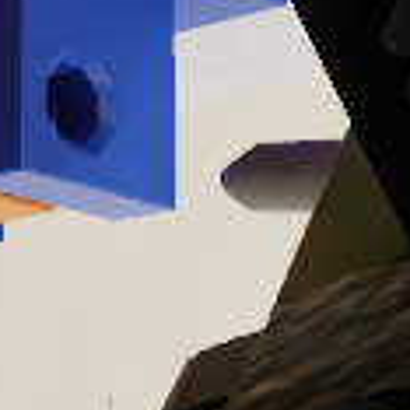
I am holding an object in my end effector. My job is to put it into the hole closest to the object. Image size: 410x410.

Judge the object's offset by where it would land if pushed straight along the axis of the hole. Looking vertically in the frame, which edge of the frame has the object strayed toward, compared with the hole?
The bottom edge
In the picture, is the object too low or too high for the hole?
It's too low in the picture.
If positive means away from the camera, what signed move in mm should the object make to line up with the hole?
-1.0 mm
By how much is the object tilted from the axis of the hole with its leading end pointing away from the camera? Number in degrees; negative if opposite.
16
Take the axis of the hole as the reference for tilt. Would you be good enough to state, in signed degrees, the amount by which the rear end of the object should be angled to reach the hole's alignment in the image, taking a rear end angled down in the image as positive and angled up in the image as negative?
-5°
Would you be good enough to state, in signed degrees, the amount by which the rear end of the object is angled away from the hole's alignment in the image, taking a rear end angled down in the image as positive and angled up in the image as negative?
+5°
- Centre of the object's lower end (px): [229, 179]
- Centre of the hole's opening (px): [81, 101]
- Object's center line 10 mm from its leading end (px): [299, 177]
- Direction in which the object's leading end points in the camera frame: [-0.56, -0.03, 0.83]
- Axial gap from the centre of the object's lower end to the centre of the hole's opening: 1.41 cm
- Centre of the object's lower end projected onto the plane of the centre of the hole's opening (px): [111, 203]
